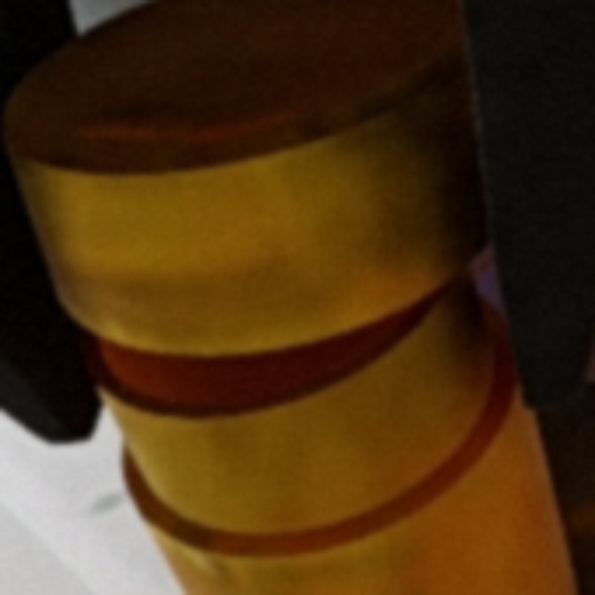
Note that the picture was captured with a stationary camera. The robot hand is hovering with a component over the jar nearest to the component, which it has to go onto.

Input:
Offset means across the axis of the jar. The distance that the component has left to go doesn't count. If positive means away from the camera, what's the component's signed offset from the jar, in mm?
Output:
+1 mm
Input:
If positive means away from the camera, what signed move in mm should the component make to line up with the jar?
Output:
-1 mm
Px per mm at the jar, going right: 16.3
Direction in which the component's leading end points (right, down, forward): [0.24, 0.84, 0.49]
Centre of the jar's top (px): [265, 278]
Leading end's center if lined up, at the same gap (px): [248, 236]
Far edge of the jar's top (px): [231, 186]
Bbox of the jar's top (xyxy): [81, 164, 459, 417]
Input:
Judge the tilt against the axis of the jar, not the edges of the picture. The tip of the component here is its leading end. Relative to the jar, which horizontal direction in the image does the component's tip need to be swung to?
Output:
Right
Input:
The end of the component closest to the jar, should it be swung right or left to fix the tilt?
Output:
It should be swung right.
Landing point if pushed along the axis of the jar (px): [294, 254]
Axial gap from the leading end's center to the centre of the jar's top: 3 mm
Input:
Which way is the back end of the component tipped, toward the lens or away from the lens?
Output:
Away from the lens
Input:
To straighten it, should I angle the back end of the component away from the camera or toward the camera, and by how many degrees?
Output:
Toward the camera, 2 degrees
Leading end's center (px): [278, 213]
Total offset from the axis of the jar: 3 mm
